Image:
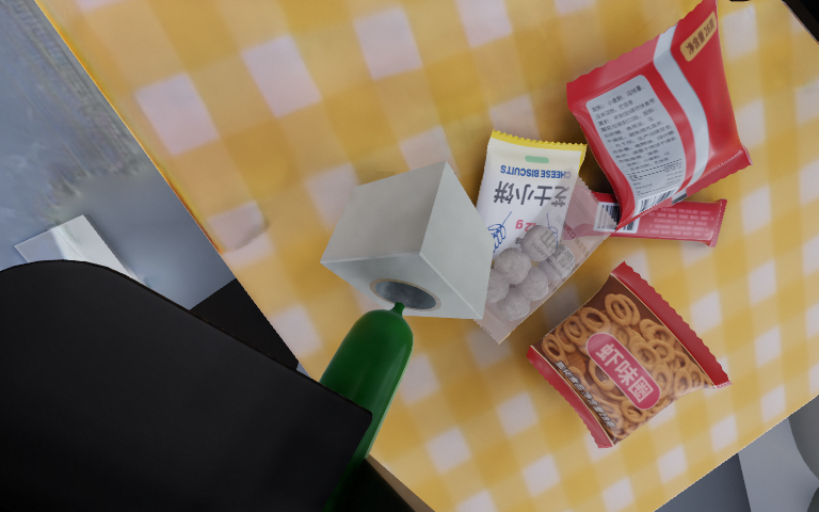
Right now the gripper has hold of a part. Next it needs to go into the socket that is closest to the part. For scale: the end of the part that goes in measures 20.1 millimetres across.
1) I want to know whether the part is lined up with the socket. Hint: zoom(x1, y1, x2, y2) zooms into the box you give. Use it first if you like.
zoom(310, 190, 540, 420)
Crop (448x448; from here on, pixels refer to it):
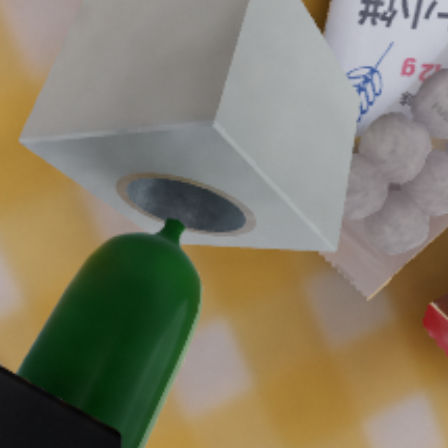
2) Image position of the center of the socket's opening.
(185, 206)
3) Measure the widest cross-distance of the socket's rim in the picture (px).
124
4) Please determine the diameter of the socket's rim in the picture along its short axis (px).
43
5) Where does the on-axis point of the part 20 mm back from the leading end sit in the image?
(122, 328)
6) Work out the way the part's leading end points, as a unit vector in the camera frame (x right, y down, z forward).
[0.42, -0.78, 0.47]
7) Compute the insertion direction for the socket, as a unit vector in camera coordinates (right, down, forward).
[0.26, -0.85, 0.46]
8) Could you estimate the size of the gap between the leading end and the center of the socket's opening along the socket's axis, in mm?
3.9
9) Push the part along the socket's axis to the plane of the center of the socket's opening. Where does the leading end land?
(184, 198)
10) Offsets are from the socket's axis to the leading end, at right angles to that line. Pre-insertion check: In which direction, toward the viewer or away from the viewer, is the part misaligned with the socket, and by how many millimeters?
Toward the viewer, 3.8 mm
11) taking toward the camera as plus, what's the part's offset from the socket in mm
+3.8 mm
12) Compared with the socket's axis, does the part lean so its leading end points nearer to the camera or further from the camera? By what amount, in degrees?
1.0° further
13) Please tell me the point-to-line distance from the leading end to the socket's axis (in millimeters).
3.9
